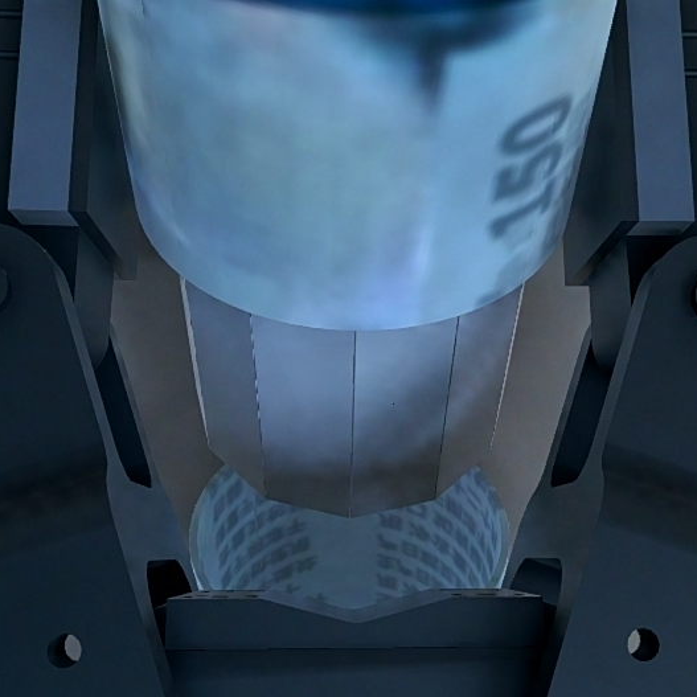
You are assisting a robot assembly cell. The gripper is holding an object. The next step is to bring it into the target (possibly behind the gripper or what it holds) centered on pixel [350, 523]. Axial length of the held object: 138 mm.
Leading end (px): (351, 390)
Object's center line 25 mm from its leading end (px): (354, 249)
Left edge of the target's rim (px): (197, 523)
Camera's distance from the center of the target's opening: 14.7 cm
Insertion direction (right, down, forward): [-0.04, 0.78, 0.63]
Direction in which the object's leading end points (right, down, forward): [-0.05, 0.66, 0.75]
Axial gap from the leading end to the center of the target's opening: 22.6 mm
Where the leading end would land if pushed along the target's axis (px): (350, 507)
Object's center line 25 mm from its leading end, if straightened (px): (352, 228)
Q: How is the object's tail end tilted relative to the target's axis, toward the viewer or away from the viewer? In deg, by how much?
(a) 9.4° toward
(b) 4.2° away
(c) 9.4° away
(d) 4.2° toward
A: a
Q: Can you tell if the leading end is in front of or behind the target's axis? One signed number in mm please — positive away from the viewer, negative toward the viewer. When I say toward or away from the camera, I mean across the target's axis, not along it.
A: +3.3
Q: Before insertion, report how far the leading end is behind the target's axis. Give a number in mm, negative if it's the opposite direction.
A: +3.3
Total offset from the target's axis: 3.3 mm
